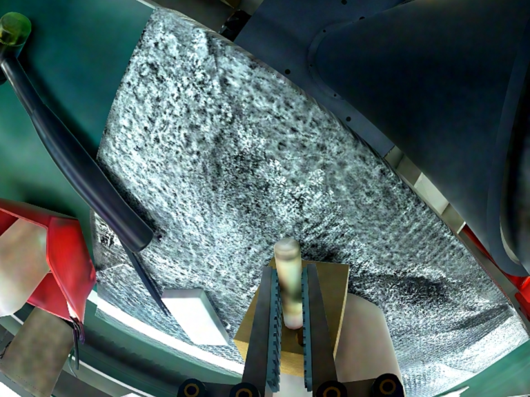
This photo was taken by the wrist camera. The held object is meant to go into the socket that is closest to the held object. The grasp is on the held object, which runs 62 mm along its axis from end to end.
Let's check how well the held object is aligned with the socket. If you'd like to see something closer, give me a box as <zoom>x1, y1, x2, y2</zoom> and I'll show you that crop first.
<zoom>240, 250, 350, 360</zoom>
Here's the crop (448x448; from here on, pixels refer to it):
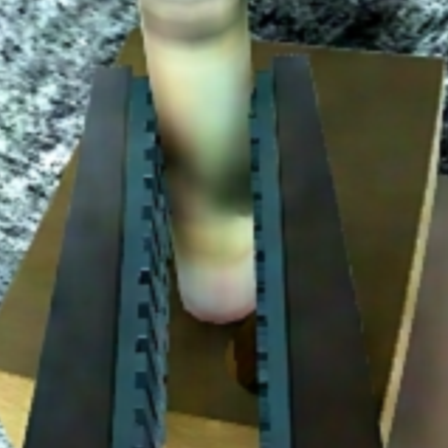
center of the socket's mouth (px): (276, 353)
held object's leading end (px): (222, 294)
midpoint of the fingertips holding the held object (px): (207, 137)
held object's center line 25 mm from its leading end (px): (211, 188)
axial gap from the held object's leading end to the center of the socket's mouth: 0.4 mm
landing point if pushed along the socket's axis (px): (222, 296)
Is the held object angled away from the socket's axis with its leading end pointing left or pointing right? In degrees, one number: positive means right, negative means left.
-1.3
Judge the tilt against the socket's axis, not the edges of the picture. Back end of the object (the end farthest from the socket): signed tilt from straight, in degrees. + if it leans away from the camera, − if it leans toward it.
3.8°
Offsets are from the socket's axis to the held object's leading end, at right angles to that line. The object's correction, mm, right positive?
7.0 mm
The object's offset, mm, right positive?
-7.0 mm
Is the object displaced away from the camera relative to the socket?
Yes
